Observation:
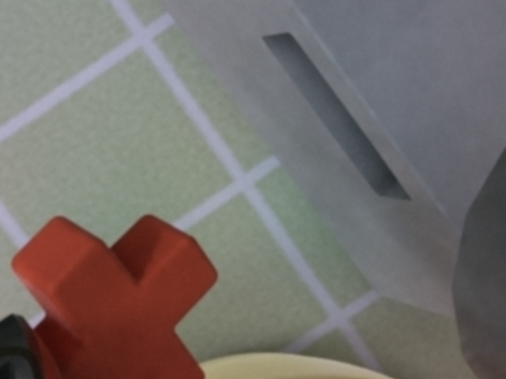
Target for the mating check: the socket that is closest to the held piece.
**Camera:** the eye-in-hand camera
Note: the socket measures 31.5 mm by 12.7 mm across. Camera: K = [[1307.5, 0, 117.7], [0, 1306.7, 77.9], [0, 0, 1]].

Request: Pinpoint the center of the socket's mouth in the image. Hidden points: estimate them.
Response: (335, 117)
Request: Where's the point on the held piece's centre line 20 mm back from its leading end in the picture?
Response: (90, 340)
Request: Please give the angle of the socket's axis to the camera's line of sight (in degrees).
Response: 72 degrees
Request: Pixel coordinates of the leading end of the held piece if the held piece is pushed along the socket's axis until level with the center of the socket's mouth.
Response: (333, 116)
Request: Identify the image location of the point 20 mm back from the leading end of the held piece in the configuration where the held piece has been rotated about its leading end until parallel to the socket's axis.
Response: (80, 330)
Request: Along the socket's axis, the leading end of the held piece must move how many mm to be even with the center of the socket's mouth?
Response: 30 mm
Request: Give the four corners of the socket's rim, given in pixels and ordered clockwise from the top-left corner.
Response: (259, 36), (290, 32), (414, 201), (376, 195)
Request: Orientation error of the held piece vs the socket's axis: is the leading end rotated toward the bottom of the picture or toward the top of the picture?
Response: Up
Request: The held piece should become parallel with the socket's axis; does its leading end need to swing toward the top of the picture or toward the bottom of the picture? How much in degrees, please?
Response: Down, 6 degrees
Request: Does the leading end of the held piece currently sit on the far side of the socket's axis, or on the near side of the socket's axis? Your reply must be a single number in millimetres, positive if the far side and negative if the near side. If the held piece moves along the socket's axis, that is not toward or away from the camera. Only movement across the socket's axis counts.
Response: 0
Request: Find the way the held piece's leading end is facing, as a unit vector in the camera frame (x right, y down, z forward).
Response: [0.69, -0.67, 0.26]
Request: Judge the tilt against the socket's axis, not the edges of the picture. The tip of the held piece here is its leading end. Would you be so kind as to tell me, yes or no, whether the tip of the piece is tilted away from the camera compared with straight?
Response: Yes
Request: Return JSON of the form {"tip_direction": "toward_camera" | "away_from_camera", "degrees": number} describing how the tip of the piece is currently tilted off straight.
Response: {"tip_direction": "away_from_camera", "degrees": 3}
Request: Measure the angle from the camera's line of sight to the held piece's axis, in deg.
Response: 78 degrees
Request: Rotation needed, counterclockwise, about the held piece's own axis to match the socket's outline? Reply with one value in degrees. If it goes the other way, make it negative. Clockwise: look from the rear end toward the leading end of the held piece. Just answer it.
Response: 22
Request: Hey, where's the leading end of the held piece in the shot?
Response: (185, 241)
